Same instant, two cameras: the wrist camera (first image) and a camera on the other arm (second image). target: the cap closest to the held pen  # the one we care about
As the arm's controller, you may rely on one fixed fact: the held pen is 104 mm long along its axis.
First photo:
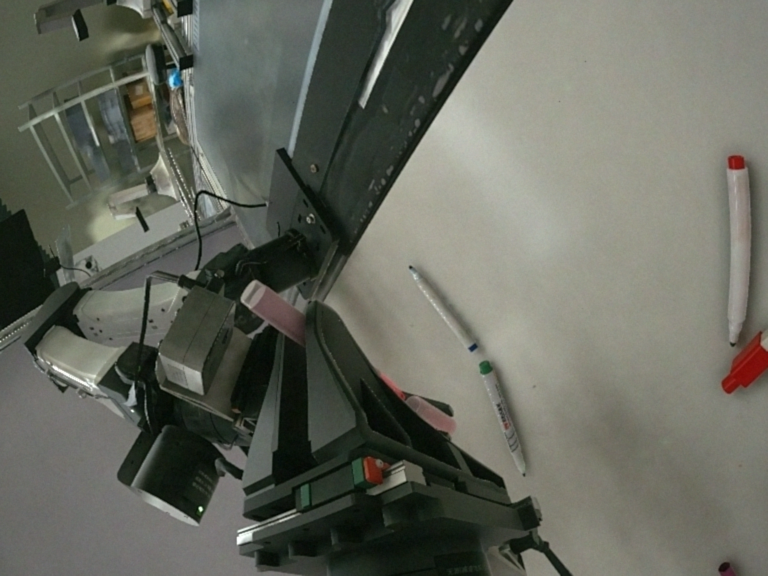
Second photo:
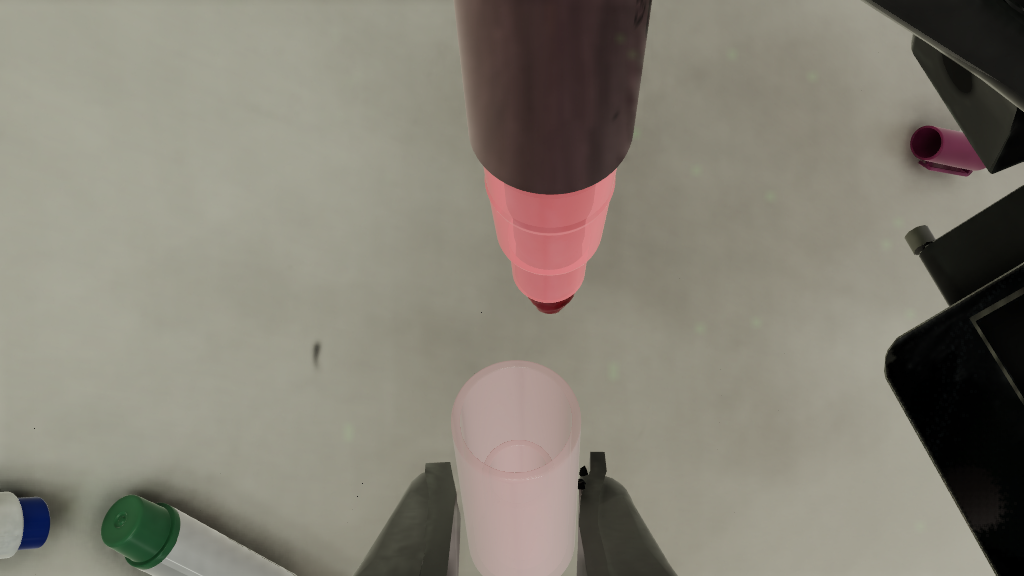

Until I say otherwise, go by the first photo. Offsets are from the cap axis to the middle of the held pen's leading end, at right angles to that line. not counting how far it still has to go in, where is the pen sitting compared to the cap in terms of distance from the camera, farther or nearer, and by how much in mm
nearer, 5.9 mm
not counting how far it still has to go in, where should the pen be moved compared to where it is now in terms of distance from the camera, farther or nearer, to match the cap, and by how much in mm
farther, 5.9 mm
